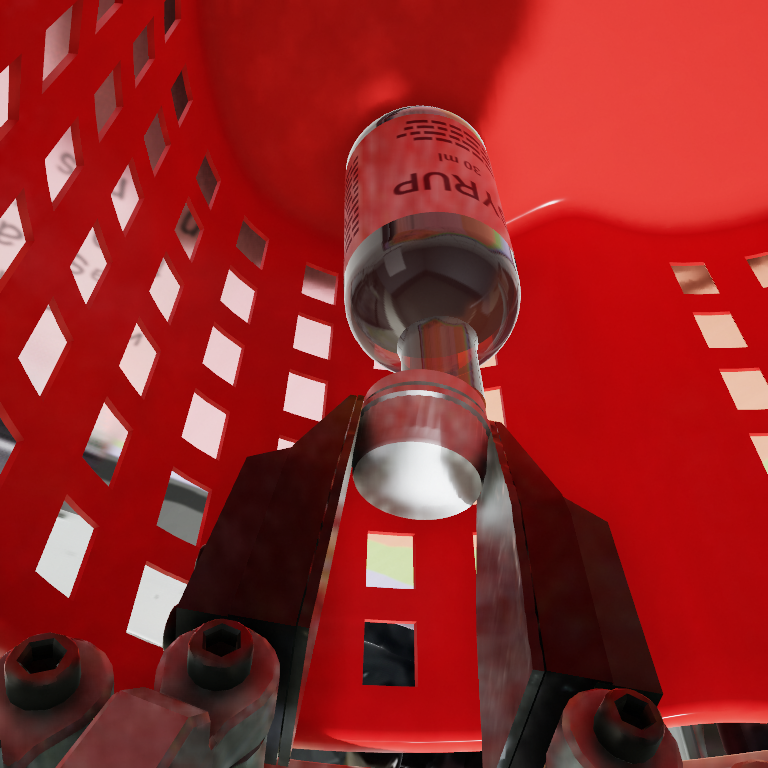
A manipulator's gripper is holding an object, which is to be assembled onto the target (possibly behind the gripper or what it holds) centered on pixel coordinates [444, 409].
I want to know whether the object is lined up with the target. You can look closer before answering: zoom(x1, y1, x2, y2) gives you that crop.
zoom(290, 290, 530, 530)
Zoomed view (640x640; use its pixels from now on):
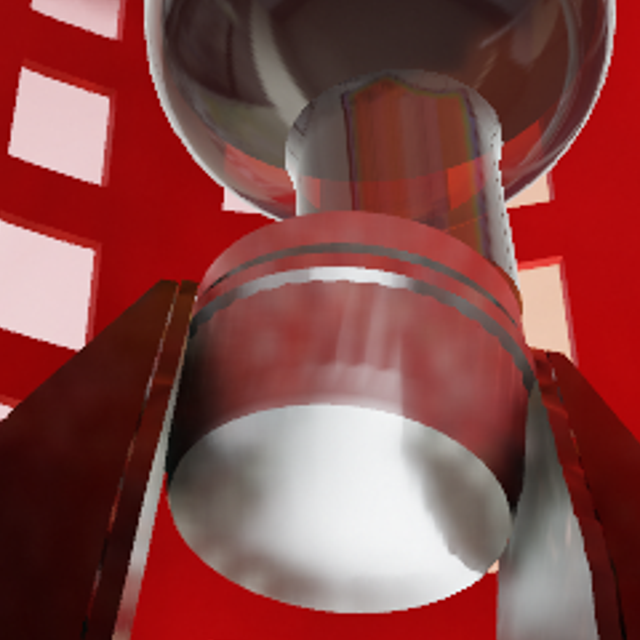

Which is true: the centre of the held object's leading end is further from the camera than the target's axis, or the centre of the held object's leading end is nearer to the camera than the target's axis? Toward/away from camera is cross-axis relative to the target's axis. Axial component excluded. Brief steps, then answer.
Leading end at (357, 325), target at (413, 318)
Gap along the axis ≈ 2.4 mm
Pushed straight on, it lands at (355, 298)
Its miss has a component of 26.5 px nearer to the camera
Scale that way ≈ 10.04 px/mm
Offset = 26.5 / 10.04 = 2.6 mm
=> Nearer

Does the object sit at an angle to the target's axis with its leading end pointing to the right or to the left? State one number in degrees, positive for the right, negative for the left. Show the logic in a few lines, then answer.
Leading end at (357, 325)
10 mm back along its center line: (345, 447)
If it were straight, that would be at (368, 450)
The difference has a component of 22.9 px to the left
At about 16.53 px/mm, that's 22.9 / 16.53 = 1.4 mm
Its back end leans asin(1.4 / 10) = 8° that way, so its leading end points to the right
=> 8

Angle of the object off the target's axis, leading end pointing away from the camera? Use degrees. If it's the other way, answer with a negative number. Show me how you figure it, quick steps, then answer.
Leading end at (357, 325)
10 mm back along its center line: (345, 447)
If it were straight, that would be at (368, 450)
The difference has a component of 4.0 px nearer to the camera
At about 10.0 px/mm, that's 4.0 / 10.0 = 0.4 mm
Its back end leans asin(0.4 / 10) = 2° that way, so its leading end points further from the camera
=> 2

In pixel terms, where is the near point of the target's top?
(406, 243)

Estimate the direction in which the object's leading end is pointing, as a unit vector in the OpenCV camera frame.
[0.11, -0.71, 0.70]
